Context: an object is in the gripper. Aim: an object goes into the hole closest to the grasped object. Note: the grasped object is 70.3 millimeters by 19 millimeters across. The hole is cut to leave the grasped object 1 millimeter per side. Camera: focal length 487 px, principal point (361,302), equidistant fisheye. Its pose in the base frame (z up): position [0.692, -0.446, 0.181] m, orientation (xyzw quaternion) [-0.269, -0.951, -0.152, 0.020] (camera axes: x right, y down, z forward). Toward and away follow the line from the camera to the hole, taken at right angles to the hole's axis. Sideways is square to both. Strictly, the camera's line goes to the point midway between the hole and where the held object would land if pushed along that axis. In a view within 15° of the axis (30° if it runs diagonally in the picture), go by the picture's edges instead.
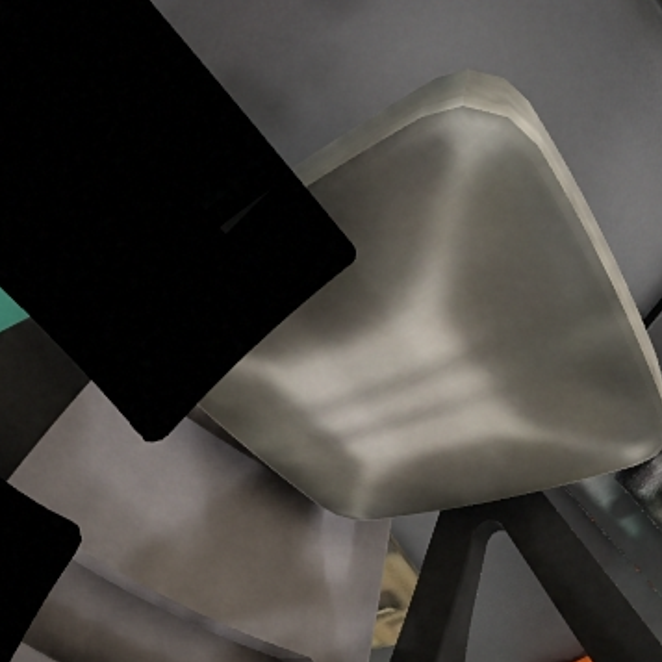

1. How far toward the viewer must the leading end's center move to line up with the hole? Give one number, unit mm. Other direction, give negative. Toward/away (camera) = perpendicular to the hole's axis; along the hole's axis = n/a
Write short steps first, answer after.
Leading end at (253,409), hole at (239,408)
Gap along the axis ≈ 11.5 mm
Pushed straight in, it lands at (229,429)
Its miss has a component of 21.7 px toward the viewer
Scale that way ≈ 3.31 px/mm
Offset = 21.7 / 3.31 = 6.6 mm
=> -6.6

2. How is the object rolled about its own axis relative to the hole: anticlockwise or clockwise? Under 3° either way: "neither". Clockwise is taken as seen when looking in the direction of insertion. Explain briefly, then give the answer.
Across its leading end, its midline runs from (147,307) to (341,485)
Matched to the hole, that would run from (147,307) to (341,485)
So it's rolled about 0°
=> neither

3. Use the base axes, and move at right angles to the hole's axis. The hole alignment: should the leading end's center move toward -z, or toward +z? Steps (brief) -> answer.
Move toward the bottom of the picture ≈ -2.2 mm, along [-0.19, 0.94, 0.29]
Move away from the viewer ≈ 6.6 mm, along [-0.49, 0.17, -0.86]
z: -2.2 × 0.29 + 6.6 × -0.86 = -6.3 mm
=> -z

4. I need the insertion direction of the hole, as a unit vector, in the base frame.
[0.85, 0.30, -0.42]

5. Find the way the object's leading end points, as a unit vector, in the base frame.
[0.87, 0.05, -0.49]

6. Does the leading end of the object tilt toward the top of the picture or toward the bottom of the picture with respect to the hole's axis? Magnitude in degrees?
up, 15°

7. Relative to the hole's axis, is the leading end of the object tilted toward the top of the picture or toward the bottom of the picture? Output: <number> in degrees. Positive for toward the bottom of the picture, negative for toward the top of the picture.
-15
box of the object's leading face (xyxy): [122, 278, 351, 518]
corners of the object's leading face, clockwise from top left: (171,278), (351,454), (332,518), (122,339)
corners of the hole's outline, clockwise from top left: (137,294), (361,449), (348,514), (91,349)
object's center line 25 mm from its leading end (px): (341,378)
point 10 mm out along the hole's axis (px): (260,390)
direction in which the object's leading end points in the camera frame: [-0.78, 0.36, 0.52]
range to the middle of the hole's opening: 11.9 cm
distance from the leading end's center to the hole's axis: 6.9 mm
